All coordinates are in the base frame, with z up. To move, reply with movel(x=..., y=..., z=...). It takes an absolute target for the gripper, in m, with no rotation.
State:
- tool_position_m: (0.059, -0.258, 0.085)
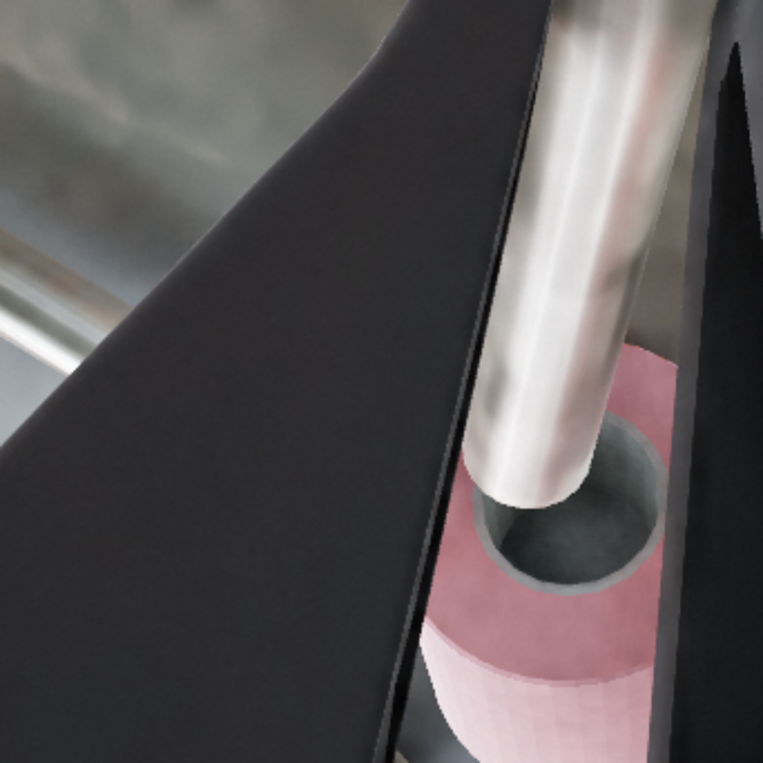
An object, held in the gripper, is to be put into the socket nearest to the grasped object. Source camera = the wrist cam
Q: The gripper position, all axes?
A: (0.059, -0.258, 0.085)
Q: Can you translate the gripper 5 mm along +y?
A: movel(x=0.059, y=-0.253, z=0.085)
